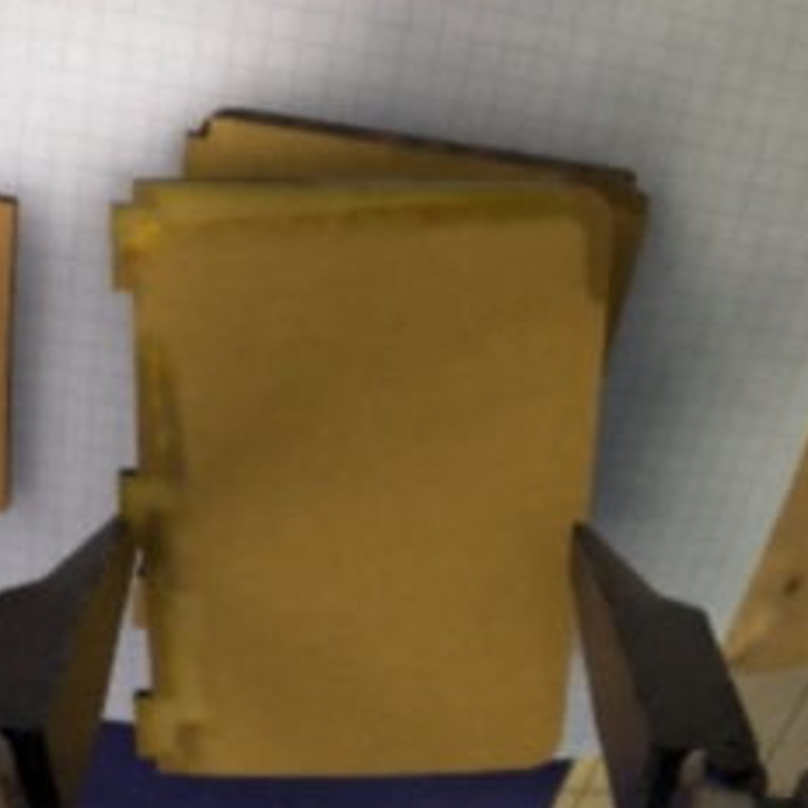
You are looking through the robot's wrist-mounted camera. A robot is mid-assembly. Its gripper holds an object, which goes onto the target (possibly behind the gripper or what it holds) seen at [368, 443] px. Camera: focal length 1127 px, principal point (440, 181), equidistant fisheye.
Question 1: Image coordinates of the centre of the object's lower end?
(354, 508)

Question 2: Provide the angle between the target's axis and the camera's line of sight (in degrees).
33

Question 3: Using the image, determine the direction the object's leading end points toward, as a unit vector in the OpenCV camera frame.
[-0.10, -0.16, 0.98]

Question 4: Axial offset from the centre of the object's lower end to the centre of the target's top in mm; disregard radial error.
13.6 mm

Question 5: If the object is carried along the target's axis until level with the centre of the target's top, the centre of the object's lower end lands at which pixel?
(351, 460)

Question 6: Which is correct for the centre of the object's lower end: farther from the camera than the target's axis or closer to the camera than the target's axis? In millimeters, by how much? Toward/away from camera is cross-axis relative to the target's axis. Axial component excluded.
3.2 mm farther

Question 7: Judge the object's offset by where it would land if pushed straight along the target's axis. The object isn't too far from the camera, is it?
Yes, it is.

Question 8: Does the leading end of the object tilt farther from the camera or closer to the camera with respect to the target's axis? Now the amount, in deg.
11° farther

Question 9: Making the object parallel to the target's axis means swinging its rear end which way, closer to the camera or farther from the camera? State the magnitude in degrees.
11° farther

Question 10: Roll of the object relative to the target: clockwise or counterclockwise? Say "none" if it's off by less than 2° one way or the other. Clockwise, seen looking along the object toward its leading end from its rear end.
Counterclockwise

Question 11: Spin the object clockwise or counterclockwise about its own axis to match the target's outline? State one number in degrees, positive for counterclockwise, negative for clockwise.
-8
